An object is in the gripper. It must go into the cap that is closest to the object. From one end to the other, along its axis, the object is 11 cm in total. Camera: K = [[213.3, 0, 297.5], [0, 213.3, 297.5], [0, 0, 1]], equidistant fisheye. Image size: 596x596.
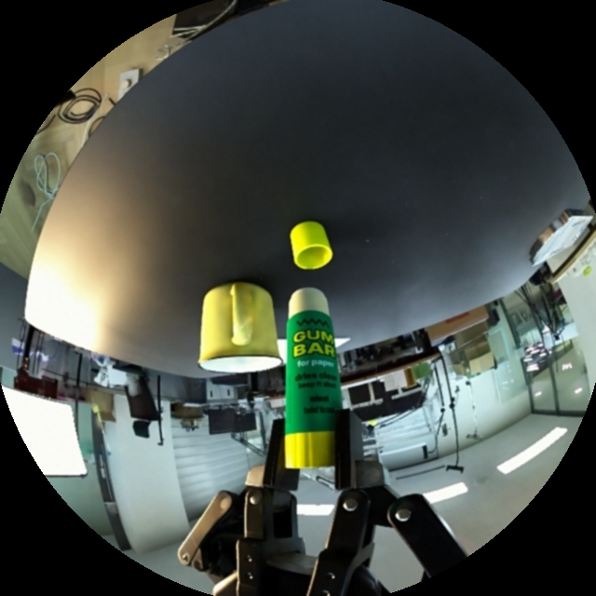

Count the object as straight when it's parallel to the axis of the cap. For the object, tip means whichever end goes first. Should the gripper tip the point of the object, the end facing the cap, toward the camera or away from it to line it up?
Toward the camera

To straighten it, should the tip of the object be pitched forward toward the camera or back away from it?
The tip should be pitched forward toward the camera.

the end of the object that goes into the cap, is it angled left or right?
right

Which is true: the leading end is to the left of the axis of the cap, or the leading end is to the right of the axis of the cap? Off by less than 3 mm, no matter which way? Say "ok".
Left

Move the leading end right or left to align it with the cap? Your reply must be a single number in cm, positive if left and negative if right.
-1.09
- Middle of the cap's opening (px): (313, 257)
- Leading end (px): (308, 299)
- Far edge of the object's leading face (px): (310, 310)
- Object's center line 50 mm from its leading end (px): (311, 360)
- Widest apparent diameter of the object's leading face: 34 px
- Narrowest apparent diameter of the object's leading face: 24 px
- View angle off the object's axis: 45.7°
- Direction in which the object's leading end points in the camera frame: [-0.01, -0.71, 0.70]
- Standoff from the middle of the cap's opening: 3.52 cm
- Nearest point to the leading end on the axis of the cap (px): (322, 295)
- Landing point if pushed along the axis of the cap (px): (300, 261)
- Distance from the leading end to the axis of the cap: 1.10 cm
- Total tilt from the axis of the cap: 17.8°
